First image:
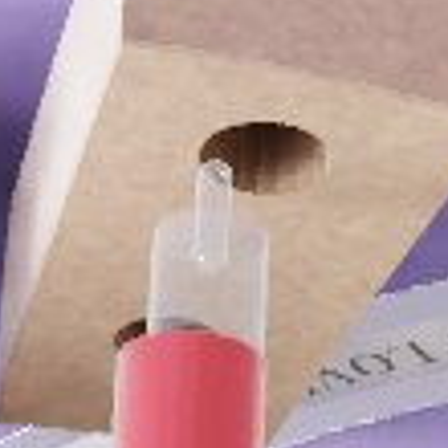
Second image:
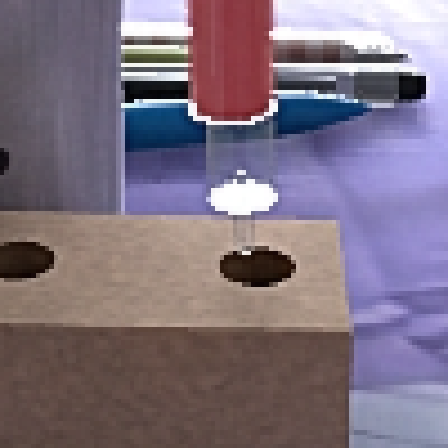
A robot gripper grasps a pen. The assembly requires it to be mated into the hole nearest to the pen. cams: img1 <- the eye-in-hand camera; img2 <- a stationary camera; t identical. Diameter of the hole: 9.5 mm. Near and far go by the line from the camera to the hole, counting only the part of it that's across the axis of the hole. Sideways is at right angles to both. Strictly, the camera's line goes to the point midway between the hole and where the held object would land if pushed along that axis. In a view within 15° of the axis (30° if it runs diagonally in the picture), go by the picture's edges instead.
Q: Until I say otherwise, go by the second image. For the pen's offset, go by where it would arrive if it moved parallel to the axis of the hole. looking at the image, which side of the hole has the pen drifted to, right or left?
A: left
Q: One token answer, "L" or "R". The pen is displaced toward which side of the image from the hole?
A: L
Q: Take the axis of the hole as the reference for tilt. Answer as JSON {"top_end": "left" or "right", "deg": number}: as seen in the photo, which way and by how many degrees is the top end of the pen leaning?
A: {"top_end": "left", "deg": 3.5}
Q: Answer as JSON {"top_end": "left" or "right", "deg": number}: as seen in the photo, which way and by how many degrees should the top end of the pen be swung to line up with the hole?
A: {"top_end": "right", "deg": 3.5}
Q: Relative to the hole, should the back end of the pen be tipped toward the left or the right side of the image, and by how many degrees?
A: Toward the right side, 3.5 degrees
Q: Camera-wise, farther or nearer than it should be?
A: Farther
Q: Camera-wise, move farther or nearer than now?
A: Nearer
